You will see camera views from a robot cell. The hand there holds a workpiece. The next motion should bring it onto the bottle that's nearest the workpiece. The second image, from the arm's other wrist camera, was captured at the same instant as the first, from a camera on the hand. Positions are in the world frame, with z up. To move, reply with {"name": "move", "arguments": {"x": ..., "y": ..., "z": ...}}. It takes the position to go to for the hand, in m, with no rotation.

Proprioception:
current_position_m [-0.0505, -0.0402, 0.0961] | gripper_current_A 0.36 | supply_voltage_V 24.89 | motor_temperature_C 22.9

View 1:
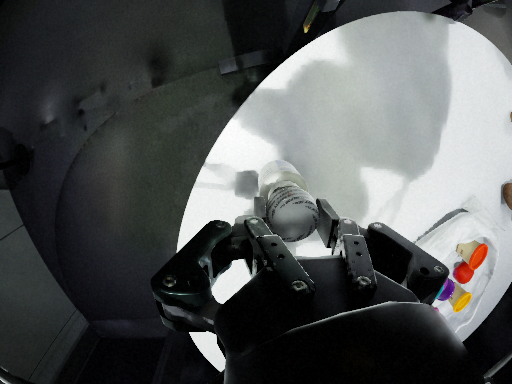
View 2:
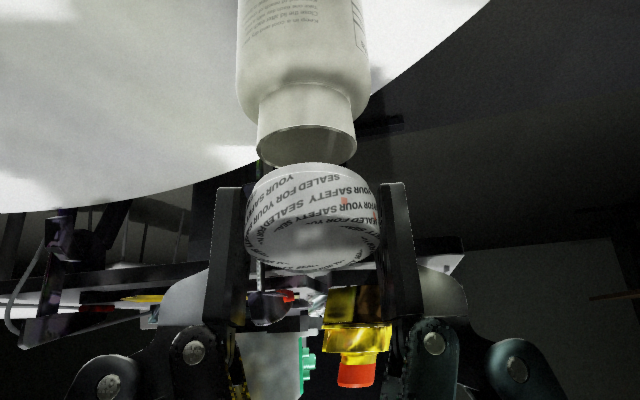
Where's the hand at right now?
[-0.0505, -0.0402, 0.0961]

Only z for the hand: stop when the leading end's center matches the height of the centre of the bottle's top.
{"name": "move", "arguments": {"x": -0.0505, "y": -0.0402, "z": 0.0811}}
